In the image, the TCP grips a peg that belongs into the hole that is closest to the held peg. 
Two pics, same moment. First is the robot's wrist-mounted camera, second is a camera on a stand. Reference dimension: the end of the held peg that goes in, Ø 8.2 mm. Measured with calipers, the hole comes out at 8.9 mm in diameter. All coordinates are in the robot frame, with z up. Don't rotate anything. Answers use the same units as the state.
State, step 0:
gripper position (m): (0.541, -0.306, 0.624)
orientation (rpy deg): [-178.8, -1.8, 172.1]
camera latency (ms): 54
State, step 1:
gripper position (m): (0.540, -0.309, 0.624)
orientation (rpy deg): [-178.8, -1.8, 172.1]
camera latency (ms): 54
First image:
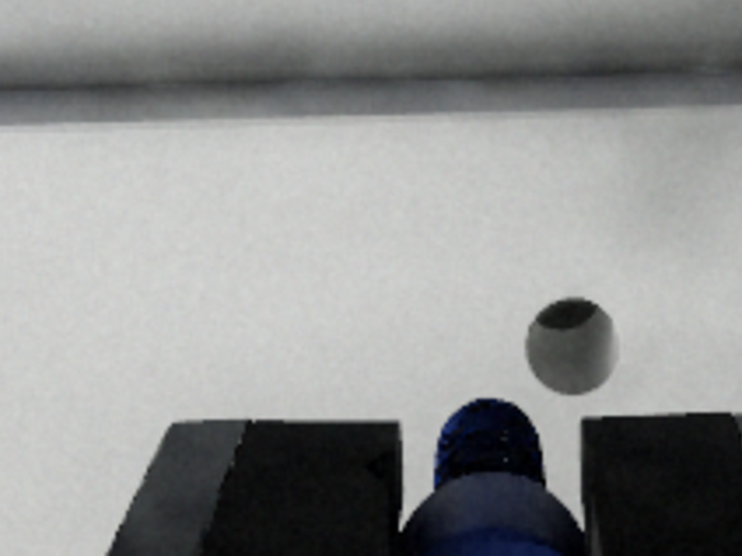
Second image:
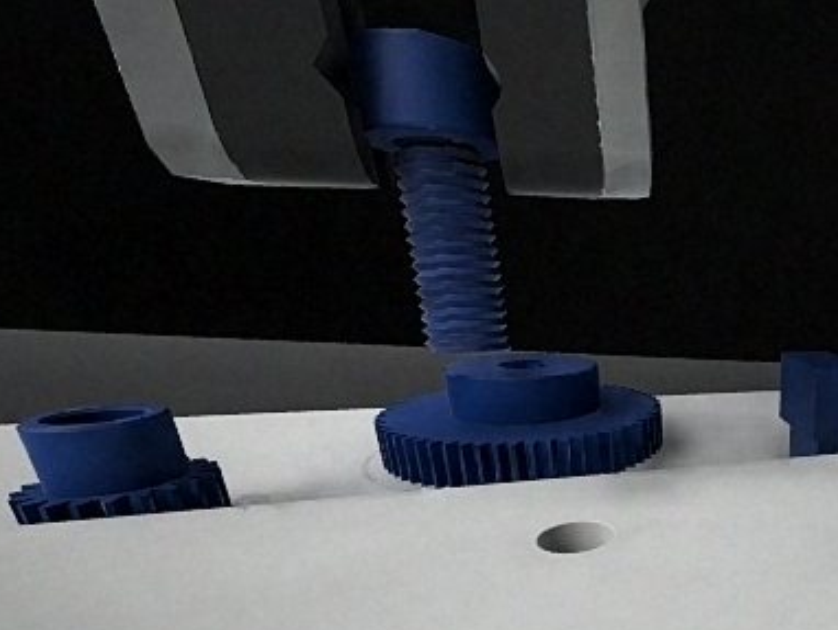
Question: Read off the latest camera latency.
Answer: 54 ms
